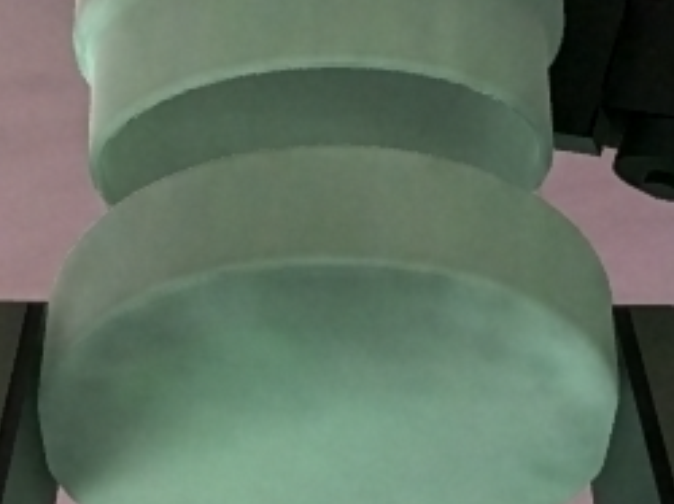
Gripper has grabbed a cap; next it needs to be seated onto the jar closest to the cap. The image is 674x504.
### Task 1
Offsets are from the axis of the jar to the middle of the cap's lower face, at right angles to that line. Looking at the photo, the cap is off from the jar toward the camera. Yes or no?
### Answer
No
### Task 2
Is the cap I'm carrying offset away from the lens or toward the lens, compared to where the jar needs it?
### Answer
It's offset away from the lens.
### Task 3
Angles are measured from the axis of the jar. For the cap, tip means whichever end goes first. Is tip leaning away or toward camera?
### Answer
away
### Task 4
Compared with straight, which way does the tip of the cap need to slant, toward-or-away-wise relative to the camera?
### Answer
Toward the camera
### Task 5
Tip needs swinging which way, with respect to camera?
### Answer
Toward the camera.
